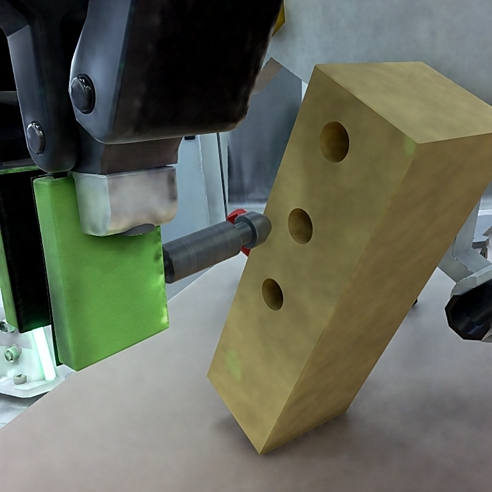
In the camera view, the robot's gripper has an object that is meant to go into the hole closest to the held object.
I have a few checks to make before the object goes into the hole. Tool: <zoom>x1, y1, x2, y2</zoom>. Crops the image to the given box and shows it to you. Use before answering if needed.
<zoom>100, 130, 350, 380</zoom>
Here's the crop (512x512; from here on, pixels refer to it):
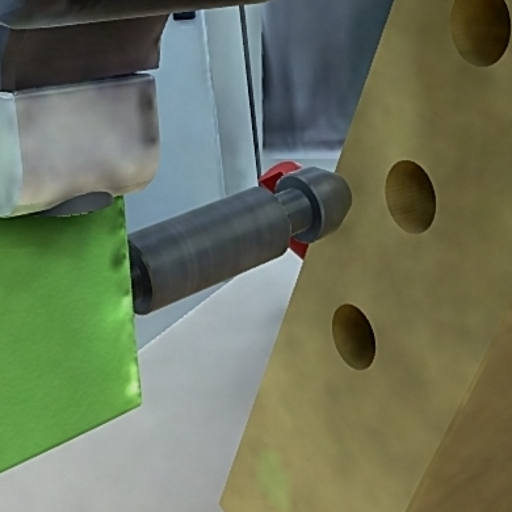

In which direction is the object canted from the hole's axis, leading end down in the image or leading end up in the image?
up

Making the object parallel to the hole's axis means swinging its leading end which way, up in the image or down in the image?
down

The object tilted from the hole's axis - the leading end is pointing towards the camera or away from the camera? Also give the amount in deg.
away, 5 degrees

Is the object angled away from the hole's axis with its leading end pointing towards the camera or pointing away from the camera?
away

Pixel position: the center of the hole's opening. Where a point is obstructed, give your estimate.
(410, 197)

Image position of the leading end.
(337, 193)

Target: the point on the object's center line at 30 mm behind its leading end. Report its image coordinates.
(168, 261)

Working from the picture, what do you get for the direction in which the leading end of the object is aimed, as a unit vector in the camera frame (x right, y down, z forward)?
[0.72, -0.30, 0.63]

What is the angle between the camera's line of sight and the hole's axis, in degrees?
50 degrees

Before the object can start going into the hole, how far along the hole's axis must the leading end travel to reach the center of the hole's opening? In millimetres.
12.9 mm

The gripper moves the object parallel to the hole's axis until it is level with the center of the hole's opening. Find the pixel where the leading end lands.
(405, 177)

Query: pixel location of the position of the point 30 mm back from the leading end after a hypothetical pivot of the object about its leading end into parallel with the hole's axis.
(151, 235)
